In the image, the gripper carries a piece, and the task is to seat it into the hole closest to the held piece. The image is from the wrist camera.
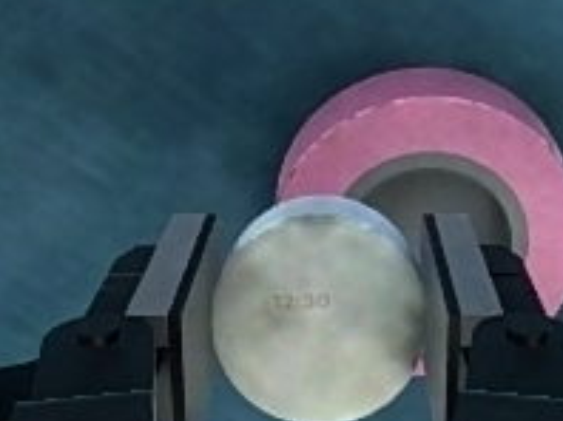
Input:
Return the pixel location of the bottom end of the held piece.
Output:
(322, 292)

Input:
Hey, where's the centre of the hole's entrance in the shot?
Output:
(427, 245)

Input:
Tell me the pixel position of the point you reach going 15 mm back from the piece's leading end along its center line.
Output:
(319, 318)

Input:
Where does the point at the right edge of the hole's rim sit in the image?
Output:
(512, 240)

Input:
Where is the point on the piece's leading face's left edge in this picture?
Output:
(223, 297)

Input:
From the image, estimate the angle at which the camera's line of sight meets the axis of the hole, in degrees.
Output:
28°

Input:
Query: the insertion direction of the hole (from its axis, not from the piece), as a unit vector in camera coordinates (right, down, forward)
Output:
[-0.01, -0.36, 0.93]

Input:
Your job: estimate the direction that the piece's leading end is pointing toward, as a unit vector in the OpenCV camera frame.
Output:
[-0.01, -0.09, 1.00]

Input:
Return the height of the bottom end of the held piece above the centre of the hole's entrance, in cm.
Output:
3.8 cm

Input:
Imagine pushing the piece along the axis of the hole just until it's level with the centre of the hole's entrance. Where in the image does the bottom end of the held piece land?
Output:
(326, 192)

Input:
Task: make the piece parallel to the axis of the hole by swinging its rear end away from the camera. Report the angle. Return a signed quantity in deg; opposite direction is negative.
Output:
16

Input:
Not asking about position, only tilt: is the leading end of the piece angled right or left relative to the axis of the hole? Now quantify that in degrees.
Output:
left, 1°

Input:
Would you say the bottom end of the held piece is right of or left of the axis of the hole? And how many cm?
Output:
left, 1.9 cm

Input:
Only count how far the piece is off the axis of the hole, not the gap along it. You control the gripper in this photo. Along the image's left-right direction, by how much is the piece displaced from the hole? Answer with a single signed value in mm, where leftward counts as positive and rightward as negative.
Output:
+19 mm

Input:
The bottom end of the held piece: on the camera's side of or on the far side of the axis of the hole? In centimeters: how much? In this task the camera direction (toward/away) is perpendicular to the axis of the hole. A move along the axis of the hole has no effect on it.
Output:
camera's side, 1.3 cm

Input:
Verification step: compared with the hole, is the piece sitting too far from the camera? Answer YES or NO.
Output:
NO
